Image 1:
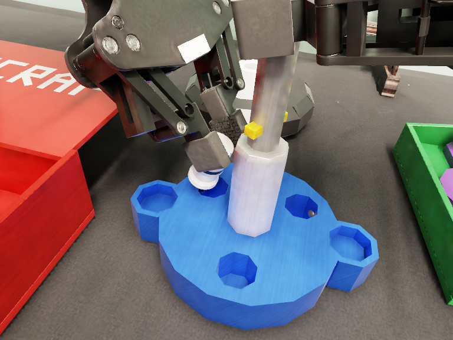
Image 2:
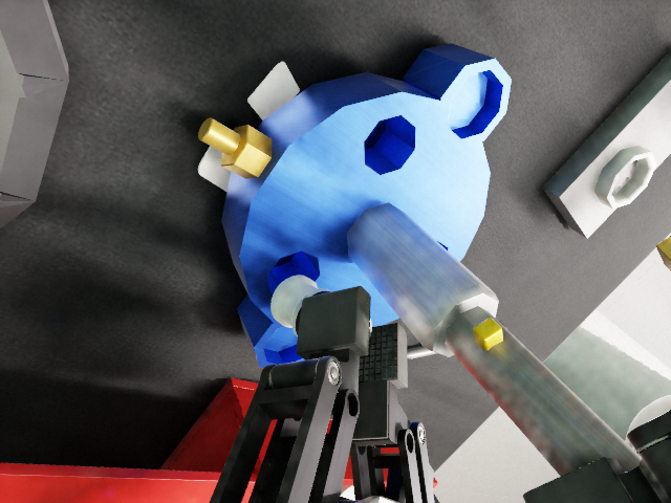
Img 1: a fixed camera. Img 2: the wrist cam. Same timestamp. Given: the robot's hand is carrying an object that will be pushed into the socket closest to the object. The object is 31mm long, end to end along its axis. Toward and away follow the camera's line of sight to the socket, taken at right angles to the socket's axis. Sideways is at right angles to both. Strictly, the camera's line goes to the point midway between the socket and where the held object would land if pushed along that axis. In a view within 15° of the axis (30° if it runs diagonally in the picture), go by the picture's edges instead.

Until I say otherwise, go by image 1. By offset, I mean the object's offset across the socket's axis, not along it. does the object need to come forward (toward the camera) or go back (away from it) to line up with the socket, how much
forward, 1 mm
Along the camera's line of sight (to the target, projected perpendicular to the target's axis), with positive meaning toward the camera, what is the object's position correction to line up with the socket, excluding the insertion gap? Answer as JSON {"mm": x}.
{"mm": 1}
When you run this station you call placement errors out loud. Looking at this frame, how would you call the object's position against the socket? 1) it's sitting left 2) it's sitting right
1
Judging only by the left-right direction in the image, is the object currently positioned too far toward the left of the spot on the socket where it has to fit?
Yes
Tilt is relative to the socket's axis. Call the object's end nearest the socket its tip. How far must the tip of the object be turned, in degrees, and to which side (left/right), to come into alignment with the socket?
15 degrees, right
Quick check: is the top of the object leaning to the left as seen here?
No.
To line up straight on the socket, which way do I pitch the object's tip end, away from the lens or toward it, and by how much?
Toward the lens, 9°
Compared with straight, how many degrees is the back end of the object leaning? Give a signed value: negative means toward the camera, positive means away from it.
-9°
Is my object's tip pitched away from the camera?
Yes.
